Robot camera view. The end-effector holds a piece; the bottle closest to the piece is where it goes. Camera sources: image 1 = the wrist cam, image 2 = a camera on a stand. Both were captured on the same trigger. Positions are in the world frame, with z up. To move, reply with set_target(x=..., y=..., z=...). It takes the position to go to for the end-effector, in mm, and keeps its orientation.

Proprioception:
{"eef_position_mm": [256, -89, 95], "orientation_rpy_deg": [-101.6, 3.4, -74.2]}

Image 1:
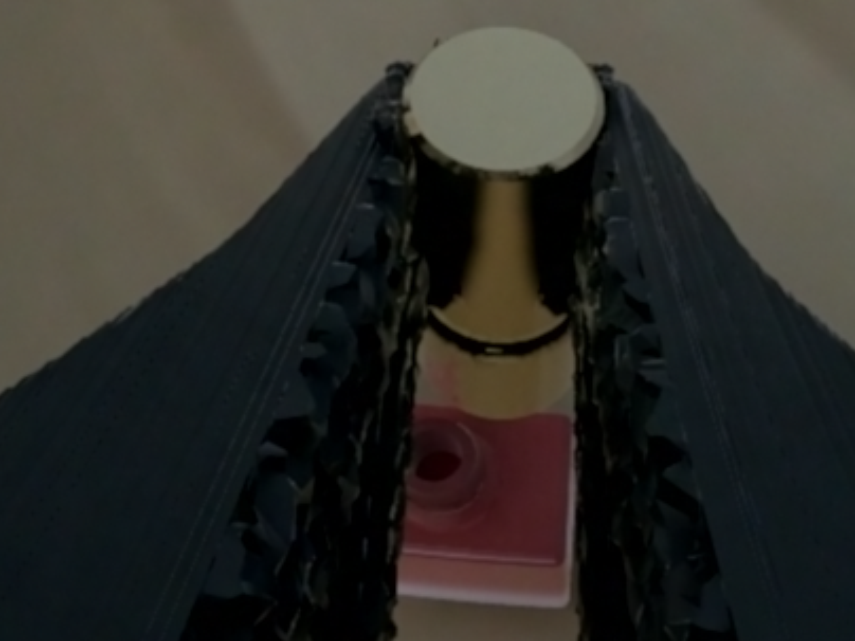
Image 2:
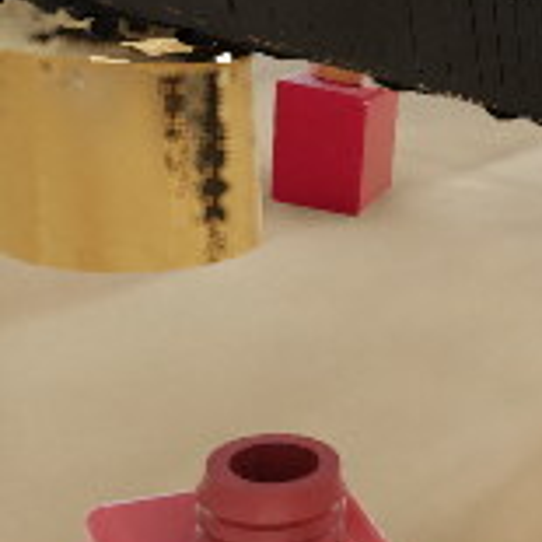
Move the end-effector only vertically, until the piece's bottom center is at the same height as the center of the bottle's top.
set_target(x=256, y=-89, z=77)
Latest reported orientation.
[-101.6, 3.4, -74.2]
